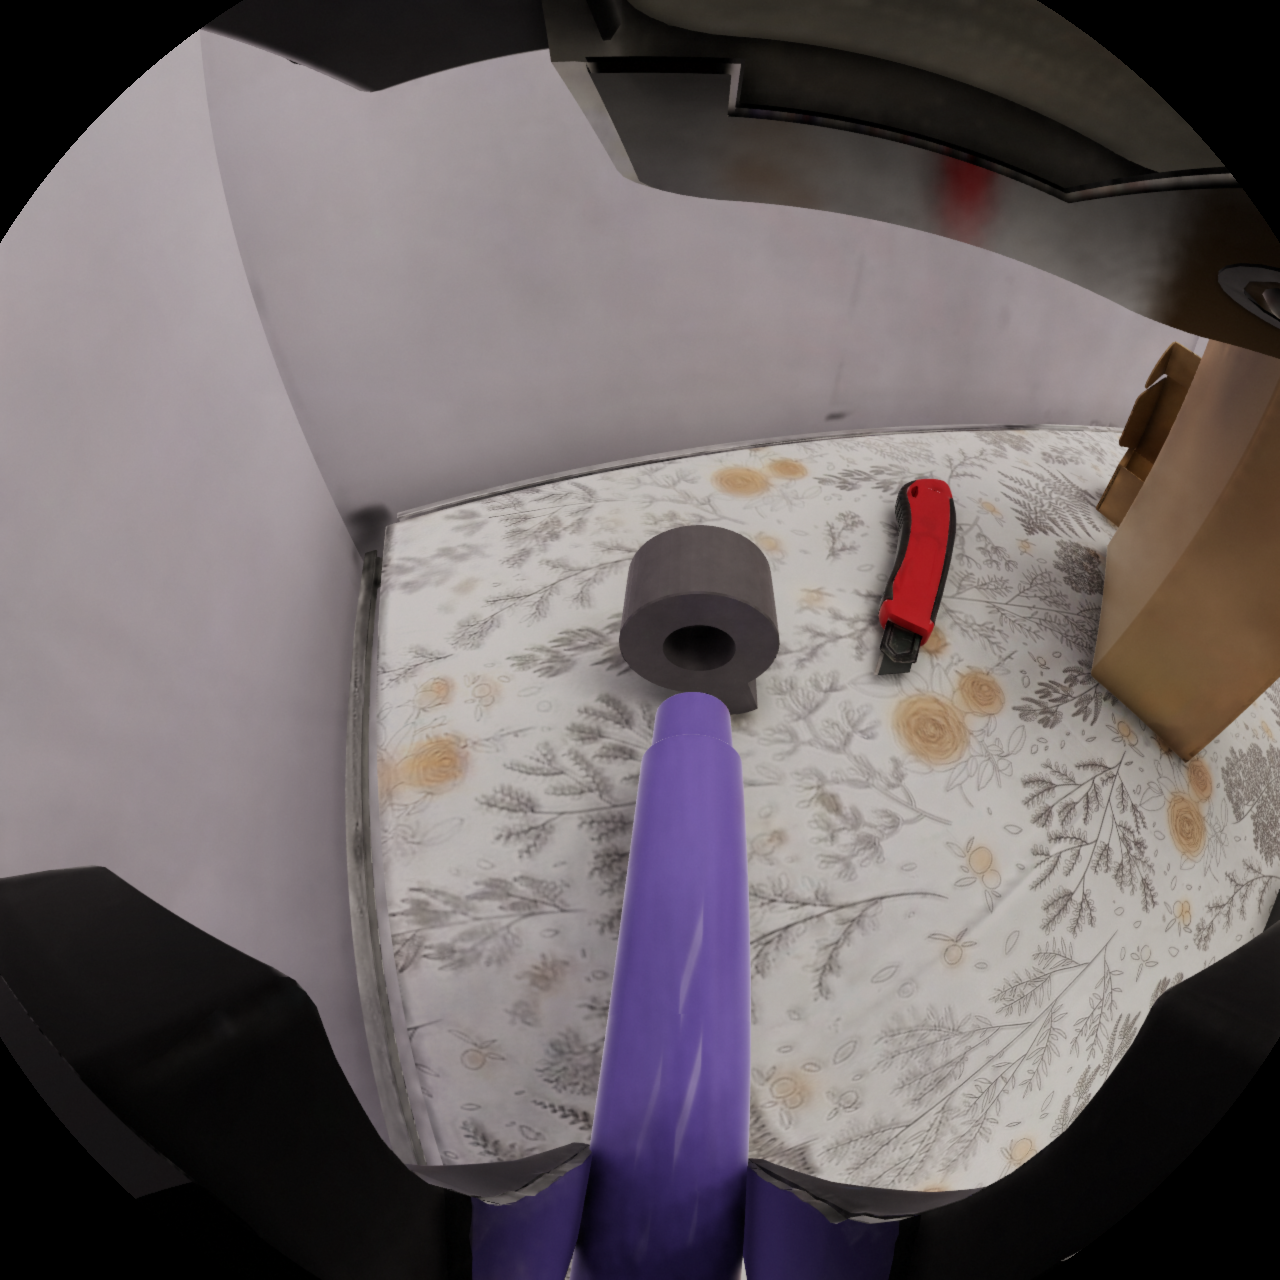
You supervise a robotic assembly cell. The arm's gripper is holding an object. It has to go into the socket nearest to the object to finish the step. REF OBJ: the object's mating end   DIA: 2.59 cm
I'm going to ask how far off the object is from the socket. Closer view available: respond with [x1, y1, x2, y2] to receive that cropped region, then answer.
[480, 540, 960, 1020]
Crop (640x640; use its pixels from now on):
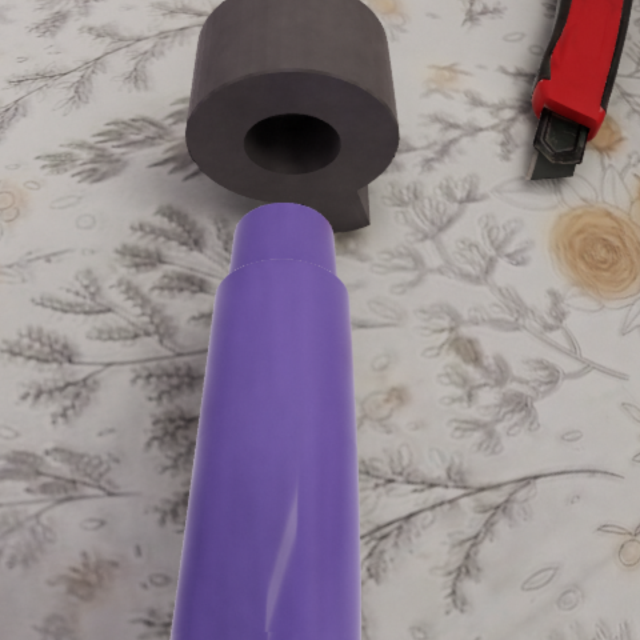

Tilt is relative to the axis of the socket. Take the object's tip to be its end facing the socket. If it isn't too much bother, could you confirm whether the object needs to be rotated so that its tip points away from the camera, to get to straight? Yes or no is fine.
No

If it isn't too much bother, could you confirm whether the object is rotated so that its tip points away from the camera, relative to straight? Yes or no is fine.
Yes

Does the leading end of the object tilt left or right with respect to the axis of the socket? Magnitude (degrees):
0°
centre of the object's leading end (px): (283, 234)
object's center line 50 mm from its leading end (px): (278, 415)
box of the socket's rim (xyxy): [243, 113, 341, 174]
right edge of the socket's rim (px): (341, 146)
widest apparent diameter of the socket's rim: 97 px
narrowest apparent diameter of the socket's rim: 60 px
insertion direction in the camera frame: [0.08, -0.77, 0.63]
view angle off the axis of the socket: 52°
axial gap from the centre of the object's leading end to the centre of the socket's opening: 2.80 cm
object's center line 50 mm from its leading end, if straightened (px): (276, 431)
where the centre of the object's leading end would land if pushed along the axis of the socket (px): (285, 146)
